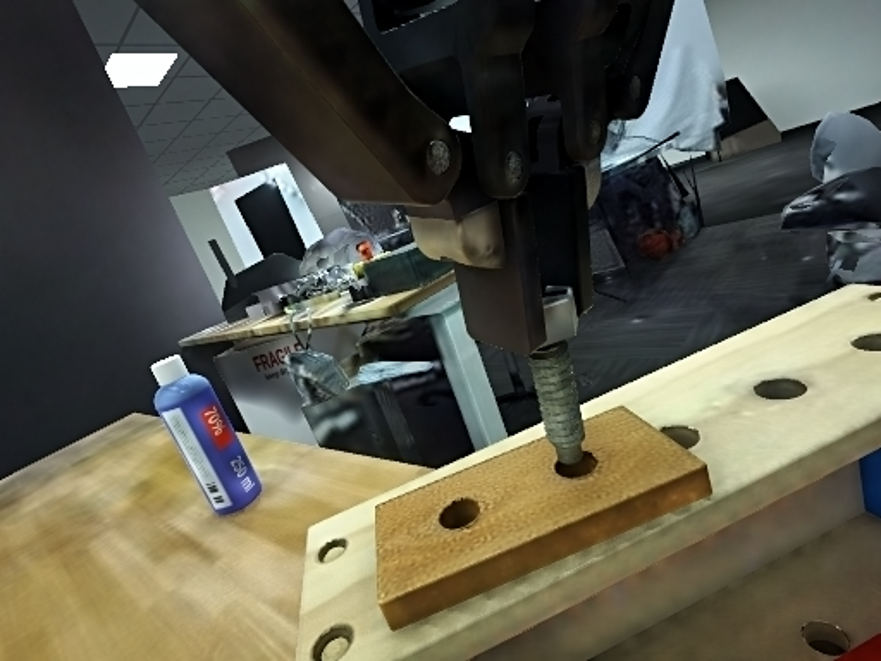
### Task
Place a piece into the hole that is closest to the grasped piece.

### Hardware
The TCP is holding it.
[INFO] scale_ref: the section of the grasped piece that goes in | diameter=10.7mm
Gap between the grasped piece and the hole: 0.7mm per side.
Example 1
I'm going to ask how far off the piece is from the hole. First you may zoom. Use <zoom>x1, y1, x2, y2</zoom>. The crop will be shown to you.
<zoom>480, 330, 660, 510</zoom>
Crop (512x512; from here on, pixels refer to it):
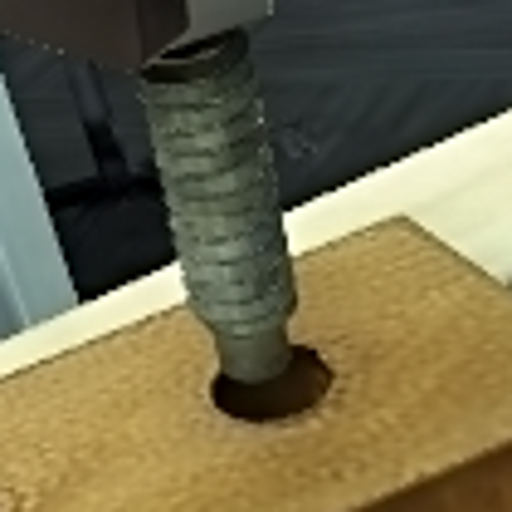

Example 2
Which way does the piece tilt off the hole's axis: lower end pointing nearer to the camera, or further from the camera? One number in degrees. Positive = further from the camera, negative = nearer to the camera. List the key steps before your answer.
If it were straight, the piece would be seen about 57° from end-on
It's seen about 52° from end-on
Its rear end leans 57 - 52 = 5° nearer to the camera, so its lower end points further from the camera
Final answer: 5

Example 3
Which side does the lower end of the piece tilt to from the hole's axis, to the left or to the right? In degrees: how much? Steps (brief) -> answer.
Lower end at (255, 361)
30 mm back along its center line: (202, 107)
If it were straight, that would be at (175, 102)
The difference has a component of 24.6 px to the right
At about 10.5 px/mm, that's 24.6 / 10.5 = 2.3 mm
Its rear end leans asin(2.3 / 30) = 4° that way, so its lower end points to the left
Final answer: Left, 4°
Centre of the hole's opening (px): (270, 381)
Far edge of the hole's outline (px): (260, 348)
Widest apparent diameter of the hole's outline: 121 px
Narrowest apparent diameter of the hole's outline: 71 px
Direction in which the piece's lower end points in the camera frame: [0.27, 0.90, 0.35]
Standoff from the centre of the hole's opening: 1.5 mm
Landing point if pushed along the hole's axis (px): (259, 373)
